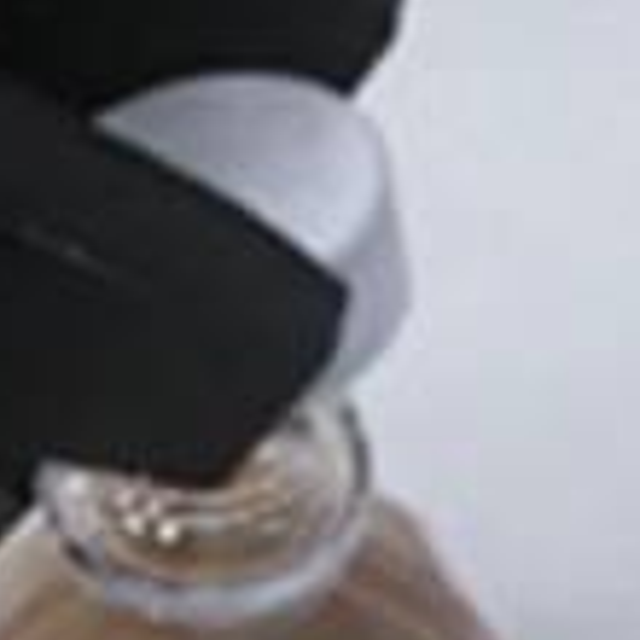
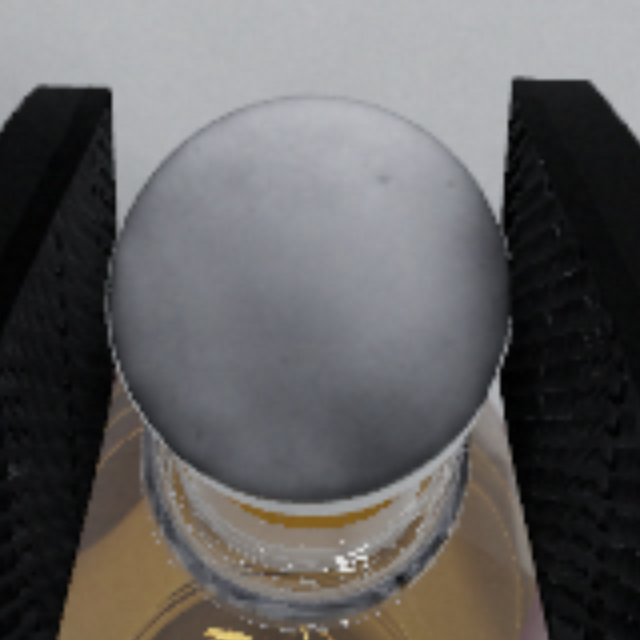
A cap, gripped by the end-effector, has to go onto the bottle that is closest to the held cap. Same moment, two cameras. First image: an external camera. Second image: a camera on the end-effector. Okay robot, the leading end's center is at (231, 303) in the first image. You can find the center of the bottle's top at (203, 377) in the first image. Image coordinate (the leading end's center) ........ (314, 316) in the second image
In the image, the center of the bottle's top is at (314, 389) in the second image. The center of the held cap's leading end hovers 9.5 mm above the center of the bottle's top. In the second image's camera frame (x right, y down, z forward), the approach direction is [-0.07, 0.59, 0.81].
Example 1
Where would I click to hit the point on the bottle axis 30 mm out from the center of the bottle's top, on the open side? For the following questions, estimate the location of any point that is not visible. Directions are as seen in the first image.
(187, 125)
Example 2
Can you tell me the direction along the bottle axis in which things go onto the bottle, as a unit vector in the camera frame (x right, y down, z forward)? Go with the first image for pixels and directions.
[0.10, 0.64, 0.76]
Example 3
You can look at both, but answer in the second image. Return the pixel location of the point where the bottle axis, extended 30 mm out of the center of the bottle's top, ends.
(334, 239)
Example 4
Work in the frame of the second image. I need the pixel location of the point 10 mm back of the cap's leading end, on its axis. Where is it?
(310, 291)
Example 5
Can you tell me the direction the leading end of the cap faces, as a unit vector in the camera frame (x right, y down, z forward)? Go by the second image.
[0.00, 0.42, 0.91]
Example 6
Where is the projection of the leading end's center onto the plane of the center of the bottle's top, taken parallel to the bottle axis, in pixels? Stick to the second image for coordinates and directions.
(309, 359)
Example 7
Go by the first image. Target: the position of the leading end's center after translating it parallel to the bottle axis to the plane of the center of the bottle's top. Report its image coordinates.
(234, 376)
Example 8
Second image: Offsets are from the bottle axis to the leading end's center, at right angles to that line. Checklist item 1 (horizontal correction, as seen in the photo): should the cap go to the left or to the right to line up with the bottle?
Right
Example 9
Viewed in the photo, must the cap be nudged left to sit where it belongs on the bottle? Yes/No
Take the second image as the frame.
No
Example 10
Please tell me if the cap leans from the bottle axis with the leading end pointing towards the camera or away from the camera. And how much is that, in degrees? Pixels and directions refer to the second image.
Away, 11°
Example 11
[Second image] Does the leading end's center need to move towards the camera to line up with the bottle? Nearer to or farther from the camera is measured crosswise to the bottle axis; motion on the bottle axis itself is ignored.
Yes
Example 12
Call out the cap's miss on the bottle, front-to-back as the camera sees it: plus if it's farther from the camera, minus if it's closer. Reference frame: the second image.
+2.6 mm
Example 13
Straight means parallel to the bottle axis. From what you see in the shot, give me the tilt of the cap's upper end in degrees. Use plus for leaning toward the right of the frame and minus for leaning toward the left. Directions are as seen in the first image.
-10°
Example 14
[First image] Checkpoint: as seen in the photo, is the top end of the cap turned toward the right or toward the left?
left
